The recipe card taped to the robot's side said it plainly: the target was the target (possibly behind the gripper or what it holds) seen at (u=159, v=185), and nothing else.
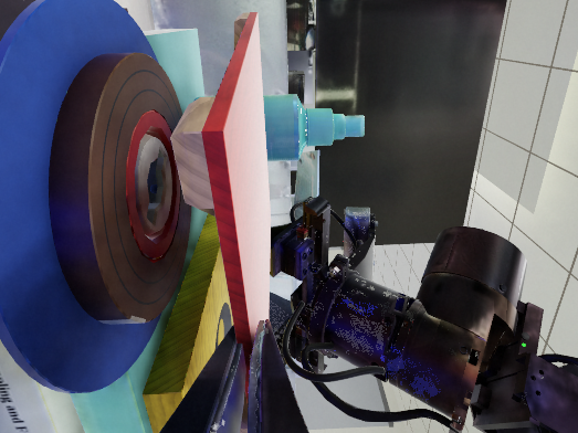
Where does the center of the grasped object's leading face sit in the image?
[237, 201]
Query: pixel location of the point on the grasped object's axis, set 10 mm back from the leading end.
[261, 201]
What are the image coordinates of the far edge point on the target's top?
[192, 186]
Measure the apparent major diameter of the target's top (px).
269 px
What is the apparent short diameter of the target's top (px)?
102 px
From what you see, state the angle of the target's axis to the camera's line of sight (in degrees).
71°
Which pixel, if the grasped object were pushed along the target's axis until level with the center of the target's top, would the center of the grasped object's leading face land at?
[175, 204]
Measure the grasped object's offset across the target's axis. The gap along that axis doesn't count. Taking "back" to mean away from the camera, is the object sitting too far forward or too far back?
too far back
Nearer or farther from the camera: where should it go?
nearer
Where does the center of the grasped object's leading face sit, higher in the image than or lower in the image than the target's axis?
lower
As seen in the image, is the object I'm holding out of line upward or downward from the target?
downward
